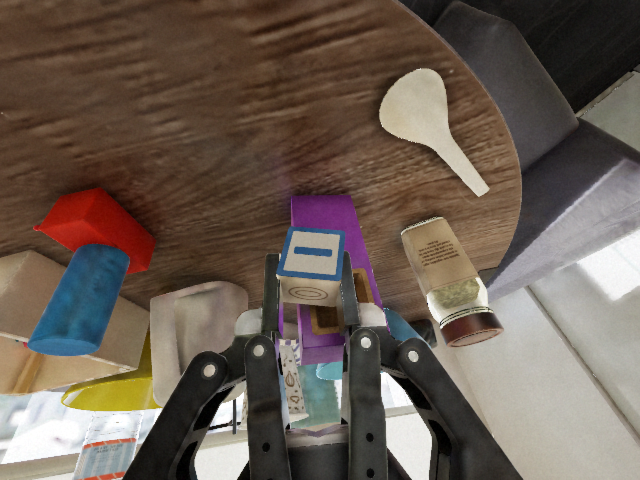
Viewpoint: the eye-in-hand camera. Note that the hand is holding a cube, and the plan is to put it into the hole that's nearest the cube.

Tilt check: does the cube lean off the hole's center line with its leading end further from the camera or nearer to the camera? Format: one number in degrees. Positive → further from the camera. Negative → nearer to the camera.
1
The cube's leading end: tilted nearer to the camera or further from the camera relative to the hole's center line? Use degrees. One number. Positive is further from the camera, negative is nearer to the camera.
1
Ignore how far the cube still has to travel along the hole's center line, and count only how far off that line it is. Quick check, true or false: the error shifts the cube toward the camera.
False
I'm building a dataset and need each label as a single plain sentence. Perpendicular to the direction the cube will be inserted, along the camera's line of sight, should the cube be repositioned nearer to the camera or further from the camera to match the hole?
It should be repositioned nearer to the camera.
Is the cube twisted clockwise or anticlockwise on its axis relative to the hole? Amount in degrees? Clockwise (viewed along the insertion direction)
14 degrees clockwise
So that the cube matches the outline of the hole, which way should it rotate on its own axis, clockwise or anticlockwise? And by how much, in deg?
14 degrees anticlockwise
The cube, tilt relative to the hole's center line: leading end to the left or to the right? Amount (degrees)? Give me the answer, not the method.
4 degrees right
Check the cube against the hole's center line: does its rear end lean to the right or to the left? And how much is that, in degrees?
4 degrees left
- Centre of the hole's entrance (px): (341, 298)
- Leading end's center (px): (312, 281)
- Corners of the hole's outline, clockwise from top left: (311, 275), (361, 272), (374, 323), (317, 328)
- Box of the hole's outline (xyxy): [311, 272, 374, 328]
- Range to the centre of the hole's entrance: 15.2 cm
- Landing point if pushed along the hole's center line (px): (312, 284)
